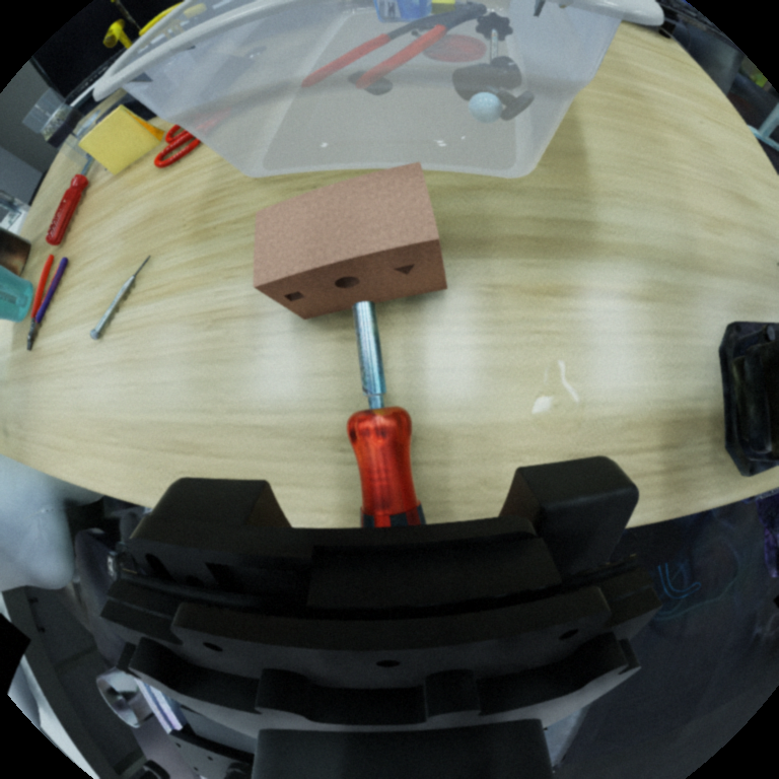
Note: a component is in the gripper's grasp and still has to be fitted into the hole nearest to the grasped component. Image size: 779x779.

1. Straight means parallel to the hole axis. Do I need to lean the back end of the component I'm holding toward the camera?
Yes.
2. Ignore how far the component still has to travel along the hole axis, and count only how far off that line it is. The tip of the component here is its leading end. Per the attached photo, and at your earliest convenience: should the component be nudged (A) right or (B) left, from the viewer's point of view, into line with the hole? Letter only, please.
B
